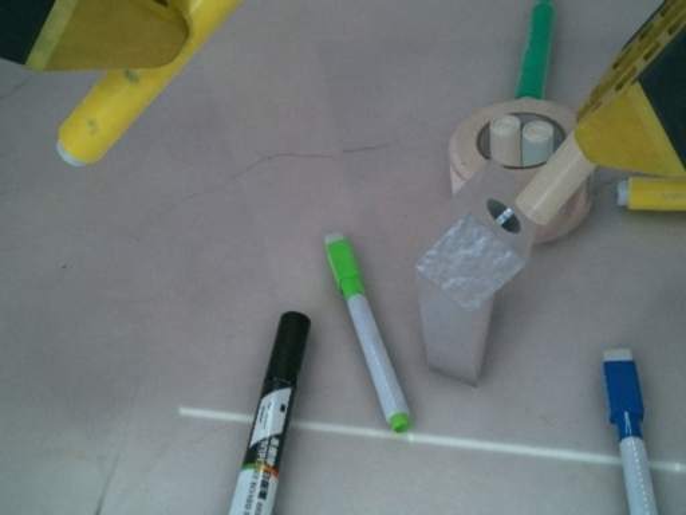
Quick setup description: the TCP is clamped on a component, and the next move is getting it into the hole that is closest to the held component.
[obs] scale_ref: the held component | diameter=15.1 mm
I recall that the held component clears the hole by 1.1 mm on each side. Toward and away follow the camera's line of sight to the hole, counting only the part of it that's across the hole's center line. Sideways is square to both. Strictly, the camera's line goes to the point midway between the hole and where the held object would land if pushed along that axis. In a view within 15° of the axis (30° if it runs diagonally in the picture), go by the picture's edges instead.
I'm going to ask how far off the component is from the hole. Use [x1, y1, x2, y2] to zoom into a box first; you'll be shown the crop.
[460, 120, 630, 290]
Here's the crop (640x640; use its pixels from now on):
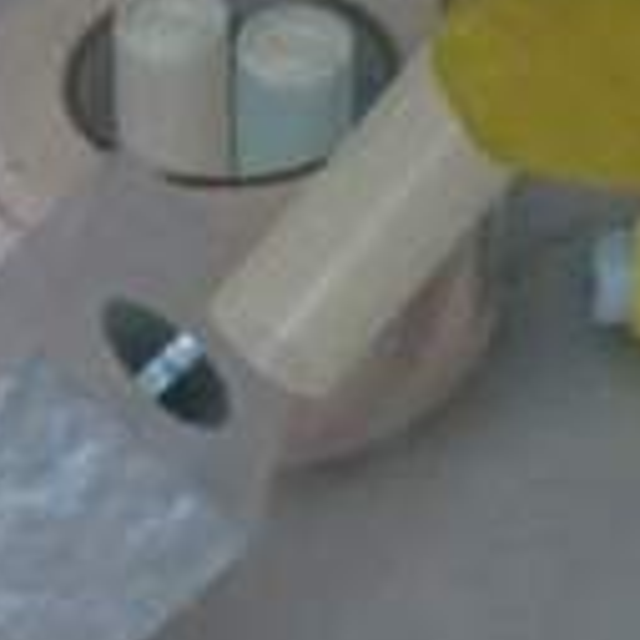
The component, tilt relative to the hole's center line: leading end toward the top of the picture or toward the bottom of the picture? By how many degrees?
down, 7°
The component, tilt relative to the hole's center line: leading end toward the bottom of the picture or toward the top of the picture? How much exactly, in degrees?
down, 7°
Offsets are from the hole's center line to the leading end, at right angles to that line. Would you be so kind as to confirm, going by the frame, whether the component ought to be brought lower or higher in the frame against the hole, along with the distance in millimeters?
Higher, 6.0 mm
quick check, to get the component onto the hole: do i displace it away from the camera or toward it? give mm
toward the camera, 3.4 mm
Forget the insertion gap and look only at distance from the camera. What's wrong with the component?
Too far from the camera.
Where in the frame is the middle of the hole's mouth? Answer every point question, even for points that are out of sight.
(166,363)
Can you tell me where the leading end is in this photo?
(269,349)
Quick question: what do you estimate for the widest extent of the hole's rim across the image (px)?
169 px
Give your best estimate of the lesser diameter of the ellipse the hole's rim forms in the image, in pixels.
68 px
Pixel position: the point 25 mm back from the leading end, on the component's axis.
(427,160)
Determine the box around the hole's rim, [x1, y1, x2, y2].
[102, 299, 230, 428]
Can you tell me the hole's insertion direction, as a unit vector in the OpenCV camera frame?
[-0.57, 0.61, 0.55]
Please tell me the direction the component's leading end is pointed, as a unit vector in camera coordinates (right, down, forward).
[-0.52, 0.72, 0.46]
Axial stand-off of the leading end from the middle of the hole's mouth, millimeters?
7.7 mm
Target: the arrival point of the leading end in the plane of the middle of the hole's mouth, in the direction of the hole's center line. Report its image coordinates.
(217,397)
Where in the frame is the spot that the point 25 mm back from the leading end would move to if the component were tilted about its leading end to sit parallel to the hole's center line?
(446,185)
